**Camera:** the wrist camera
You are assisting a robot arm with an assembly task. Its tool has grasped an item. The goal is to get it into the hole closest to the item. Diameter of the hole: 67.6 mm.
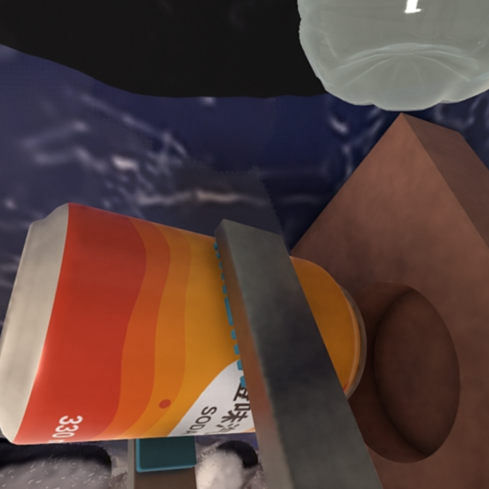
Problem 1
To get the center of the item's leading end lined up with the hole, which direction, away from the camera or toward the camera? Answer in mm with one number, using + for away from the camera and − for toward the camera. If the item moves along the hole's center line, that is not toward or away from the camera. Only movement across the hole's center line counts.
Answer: -16

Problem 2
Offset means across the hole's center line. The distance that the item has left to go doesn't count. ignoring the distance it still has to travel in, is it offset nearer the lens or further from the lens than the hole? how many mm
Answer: further from the lens, 16 mm
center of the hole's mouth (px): (383, 364)
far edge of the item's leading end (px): (275, 338)
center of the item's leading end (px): (315, 341)

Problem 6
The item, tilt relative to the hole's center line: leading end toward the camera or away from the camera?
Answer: away
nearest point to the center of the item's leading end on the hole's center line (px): (337, 360)
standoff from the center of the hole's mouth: 22 mm
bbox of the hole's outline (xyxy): [333, 280, 460, 462]
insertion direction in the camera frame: [0.94, 0.17, 0.31]
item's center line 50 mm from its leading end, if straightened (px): (203, 330)
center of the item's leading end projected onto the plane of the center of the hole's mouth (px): (357, 345)
